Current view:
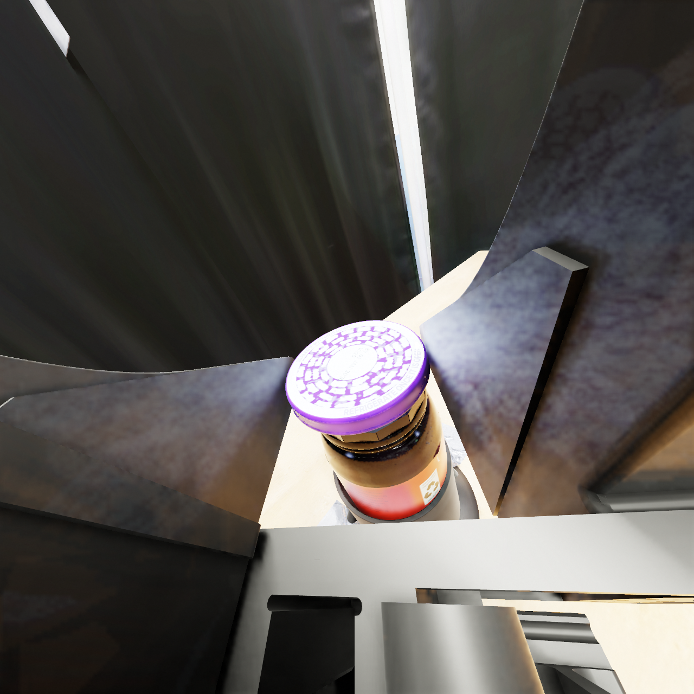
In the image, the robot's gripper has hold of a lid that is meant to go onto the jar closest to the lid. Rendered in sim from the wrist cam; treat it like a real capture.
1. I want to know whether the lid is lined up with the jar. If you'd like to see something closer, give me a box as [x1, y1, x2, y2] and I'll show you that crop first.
[240, 230, 510, 500]
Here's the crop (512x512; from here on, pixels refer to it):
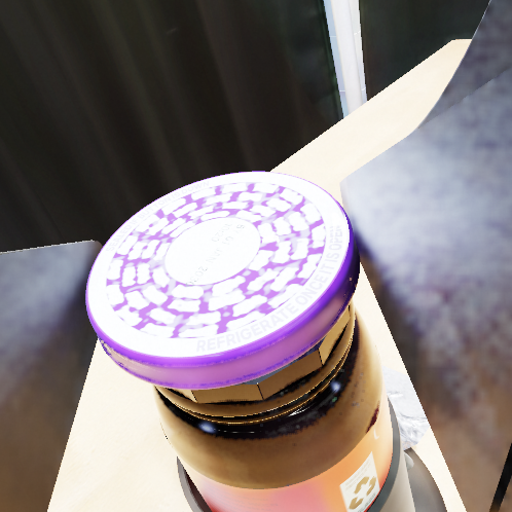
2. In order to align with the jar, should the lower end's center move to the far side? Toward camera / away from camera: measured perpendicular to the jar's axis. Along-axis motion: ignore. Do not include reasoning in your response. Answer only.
yes
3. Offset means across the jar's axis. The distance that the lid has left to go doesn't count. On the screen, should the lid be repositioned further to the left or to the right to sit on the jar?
It should be repositioned further to the right.
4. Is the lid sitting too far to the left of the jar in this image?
Yes
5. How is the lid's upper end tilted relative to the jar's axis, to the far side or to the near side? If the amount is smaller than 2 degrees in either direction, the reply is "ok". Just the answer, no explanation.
near side
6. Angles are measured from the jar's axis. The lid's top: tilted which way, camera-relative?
Toward the camera.
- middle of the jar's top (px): [233, 292]
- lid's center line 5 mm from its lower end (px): [214, 255]
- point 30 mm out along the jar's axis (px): [200, 203]
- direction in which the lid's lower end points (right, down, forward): [0.30, 0.77, 0.56]
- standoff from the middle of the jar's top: 13.3 mm
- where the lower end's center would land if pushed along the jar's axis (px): [233, 306]
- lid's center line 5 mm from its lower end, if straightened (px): [213, 254]
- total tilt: 3 degrees
